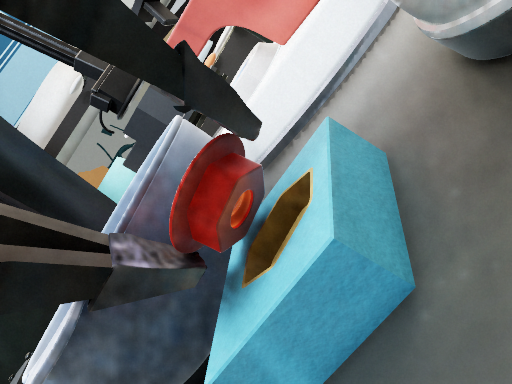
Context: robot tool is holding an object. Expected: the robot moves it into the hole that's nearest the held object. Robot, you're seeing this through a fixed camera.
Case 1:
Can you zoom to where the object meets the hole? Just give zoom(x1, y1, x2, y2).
zoom(140, 120, 370, 350)
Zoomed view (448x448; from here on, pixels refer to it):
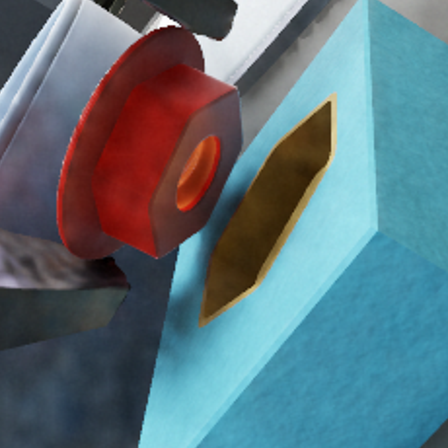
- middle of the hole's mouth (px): (267, 209)
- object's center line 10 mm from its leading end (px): (142, 147)
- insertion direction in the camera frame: [0.84, 0.50, 0.19]
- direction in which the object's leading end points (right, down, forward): [0.85, 0.38, -0.36]
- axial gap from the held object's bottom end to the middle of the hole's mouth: 7.7 mm
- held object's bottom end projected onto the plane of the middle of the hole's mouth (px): (244, 200)
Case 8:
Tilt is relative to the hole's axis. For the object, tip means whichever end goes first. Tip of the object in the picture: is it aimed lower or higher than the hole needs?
higher
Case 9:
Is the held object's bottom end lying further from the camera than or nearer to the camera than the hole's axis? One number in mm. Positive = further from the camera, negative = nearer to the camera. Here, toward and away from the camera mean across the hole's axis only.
14.1
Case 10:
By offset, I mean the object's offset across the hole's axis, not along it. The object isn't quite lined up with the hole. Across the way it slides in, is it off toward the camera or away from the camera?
away
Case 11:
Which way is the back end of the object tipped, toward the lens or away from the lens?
Away from the lens
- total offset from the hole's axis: 14.1 mm
